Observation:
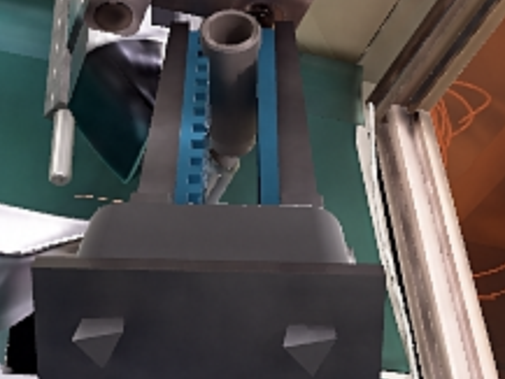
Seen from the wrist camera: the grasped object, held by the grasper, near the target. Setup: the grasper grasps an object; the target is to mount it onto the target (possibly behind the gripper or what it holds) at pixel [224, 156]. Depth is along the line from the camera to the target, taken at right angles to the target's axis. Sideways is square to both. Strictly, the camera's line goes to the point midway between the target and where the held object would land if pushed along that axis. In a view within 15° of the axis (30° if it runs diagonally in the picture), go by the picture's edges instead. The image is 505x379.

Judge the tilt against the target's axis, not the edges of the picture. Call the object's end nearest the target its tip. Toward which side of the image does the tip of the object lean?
Right
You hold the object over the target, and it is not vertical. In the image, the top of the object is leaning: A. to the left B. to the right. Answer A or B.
A
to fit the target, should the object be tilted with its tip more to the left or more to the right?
left
